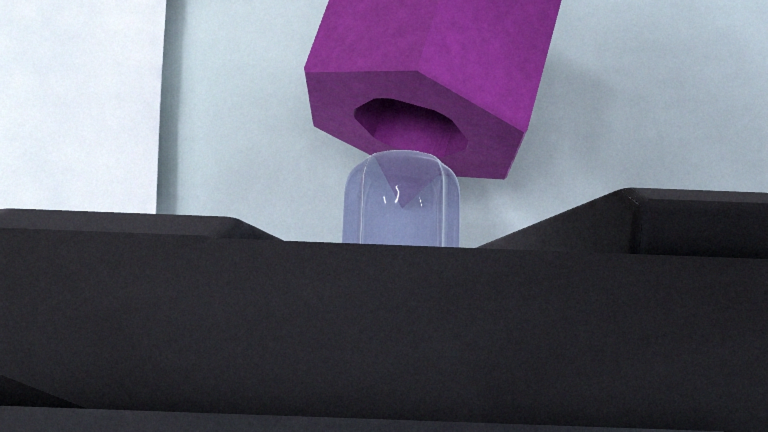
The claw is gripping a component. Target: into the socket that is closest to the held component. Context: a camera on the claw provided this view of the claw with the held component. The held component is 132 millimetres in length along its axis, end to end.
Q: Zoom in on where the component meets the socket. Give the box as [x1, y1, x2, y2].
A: [320, 20, 550, 250]
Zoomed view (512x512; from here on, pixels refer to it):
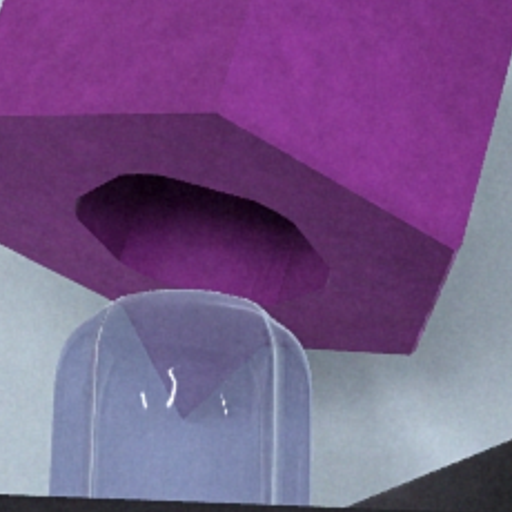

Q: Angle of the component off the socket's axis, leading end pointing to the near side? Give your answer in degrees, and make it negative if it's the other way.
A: -3

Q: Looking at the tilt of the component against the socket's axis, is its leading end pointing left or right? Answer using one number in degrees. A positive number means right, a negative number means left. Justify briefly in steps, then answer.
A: Leading end at (184, 313)
10 mm back along its center line: (181, 441)
If it were straight, that would be at (146, 436)
The difference has a component of 34.6 px right
At about 13.86 px/mm, that's 34.6 / 13.86 = 2.5 mm
Its back end leans asin(2.5 / 10) = 14° that way, so its leading end points left
So: -14

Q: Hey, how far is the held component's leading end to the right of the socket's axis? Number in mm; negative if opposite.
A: 0.4

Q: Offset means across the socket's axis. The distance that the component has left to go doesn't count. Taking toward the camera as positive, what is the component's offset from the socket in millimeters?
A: 6.4 mm
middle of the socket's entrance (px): (201, 243)
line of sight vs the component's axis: 67 degrees
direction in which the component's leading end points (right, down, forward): [0.03, -0.94, 0.34]
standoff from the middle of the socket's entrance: 8.7 mm
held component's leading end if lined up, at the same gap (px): (170, 341)
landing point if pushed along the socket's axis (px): (216, 211)
